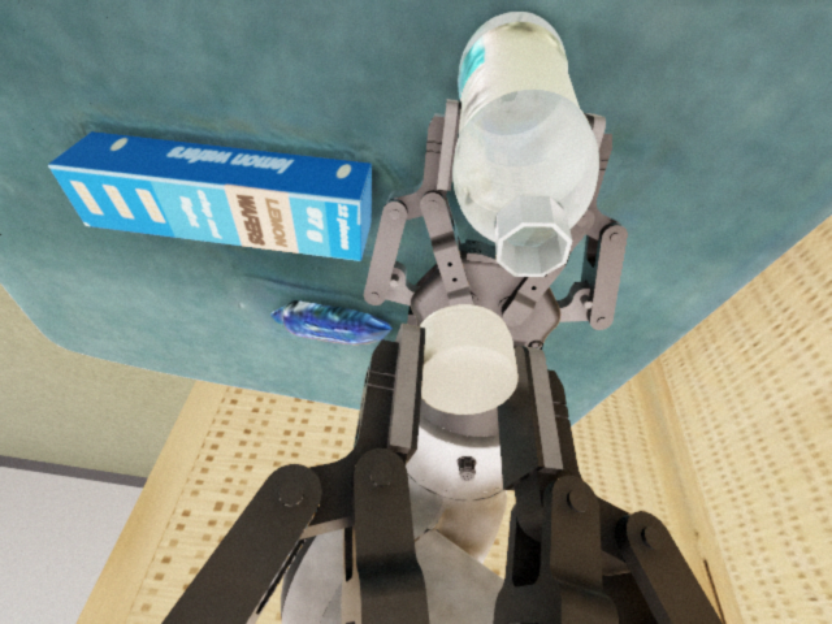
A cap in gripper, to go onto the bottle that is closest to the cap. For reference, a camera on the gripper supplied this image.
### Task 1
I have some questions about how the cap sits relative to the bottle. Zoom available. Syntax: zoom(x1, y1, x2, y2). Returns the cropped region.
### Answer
zoom(300, 150, 670, 520)
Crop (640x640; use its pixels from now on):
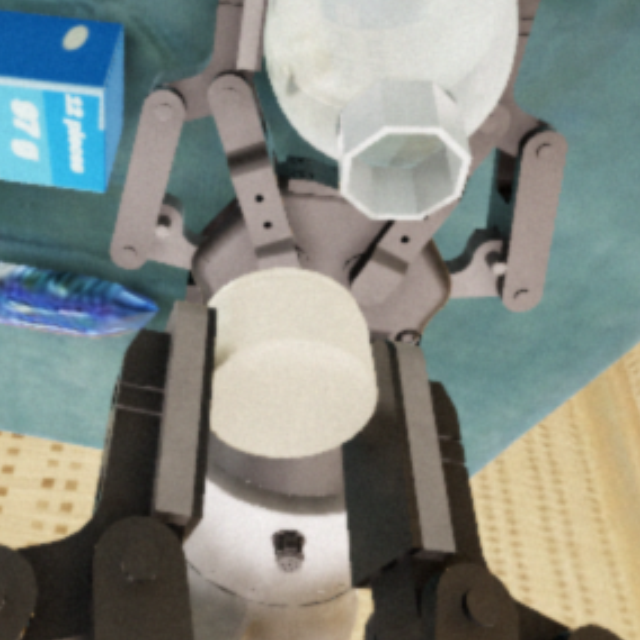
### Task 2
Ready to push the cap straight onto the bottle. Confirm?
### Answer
No. Swing the cap's back end 6° left and 9° to the far side, pivoting on its leading end. Shift the cap 24.5 mm right and 9.8 mm to the near side. Then slide it straight on.
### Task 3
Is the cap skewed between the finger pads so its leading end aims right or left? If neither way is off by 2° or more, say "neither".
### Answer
neither
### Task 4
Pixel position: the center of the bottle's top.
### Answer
(403, 176)
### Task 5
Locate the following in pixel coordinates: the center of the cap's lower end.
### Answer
(280, 328)
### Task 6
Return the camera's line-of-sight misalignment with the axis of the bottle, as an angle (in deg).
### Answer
42°
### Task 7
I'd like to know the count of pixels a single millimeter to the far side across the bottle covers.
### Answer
3.9
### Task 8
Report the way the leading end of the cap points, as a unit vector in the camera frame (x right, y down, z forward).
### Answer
[0.01, -0.64, 0.77]
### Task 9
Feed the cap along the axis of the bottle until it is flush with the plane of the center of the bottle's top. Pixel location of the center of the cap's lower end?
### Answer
(282, 219)
